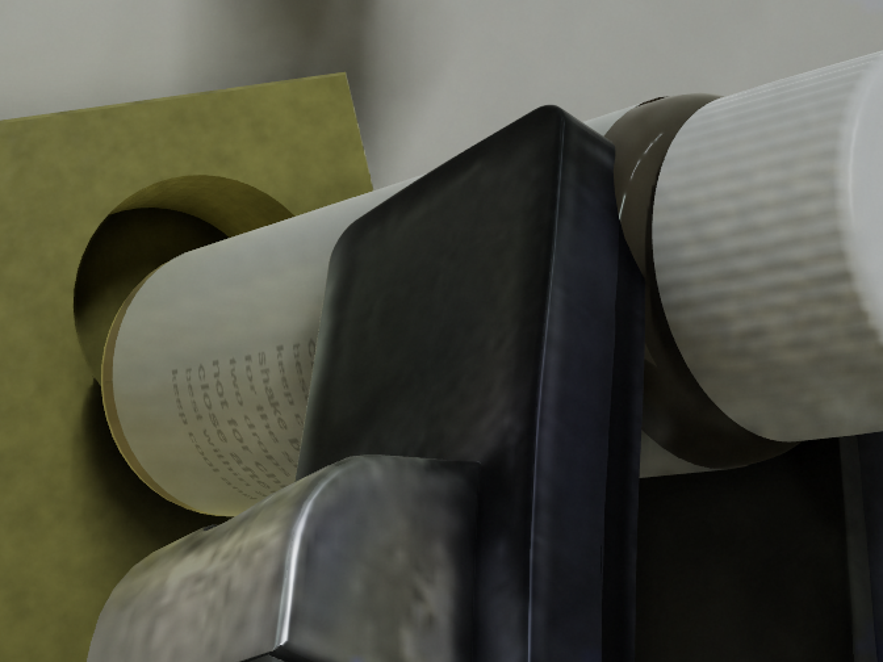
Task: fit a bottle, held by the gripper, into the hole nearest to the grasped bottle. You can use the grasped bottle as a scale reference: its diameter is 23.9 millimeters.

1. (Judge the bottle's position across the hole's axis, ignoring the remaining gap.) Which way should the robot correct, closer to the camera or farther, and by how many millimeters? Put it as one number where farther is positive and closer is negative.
+3 mm
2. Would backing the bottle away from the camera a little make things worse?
No
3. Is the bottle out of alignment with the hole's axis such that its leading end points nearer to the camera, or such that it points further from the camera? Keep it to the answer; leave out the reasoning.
Nearer
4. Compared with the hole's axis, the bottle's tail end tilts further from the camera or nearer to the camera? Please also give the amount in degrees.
Further, 13.3°
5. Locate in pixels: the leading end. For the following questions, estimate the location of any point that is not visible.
(213, 383)
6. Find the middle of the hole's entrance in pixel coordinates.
(208, 305)
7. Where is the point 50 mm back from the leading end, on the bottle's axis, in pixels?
(607, 299)
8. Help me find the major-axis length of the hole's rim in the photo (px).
266 px
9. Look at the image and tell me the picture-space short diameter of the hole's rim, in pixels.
256 px
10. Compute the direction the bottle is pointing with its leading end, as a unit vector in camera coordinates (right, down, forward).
[-0.68, 0.20, 0.71]
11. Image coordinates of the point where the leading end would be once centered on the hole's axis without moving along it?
(224, 298)
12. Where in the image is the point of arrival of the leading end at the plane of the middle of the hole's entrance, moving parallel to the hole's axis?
(197, 387)
